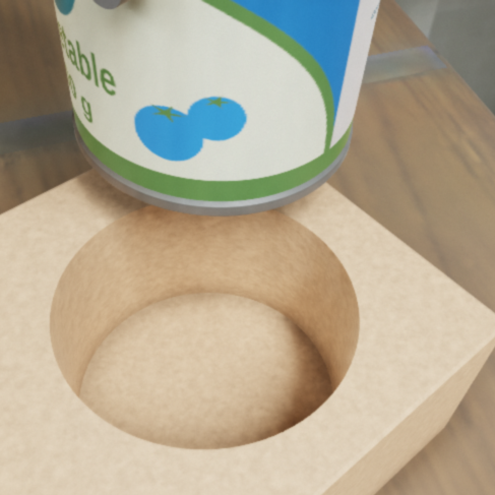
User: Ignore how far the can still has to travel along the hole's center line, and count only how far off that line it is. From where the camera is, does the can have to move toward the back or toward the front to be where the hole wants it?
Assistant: front
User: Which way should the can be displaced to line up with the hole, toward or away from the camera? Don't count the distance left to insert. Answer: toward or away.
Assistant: toward
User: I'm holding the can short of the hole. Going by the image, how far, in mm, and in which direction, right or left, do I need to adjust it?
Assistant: 1.7 mm, left
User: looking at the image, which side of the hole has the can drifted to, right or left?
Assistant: right
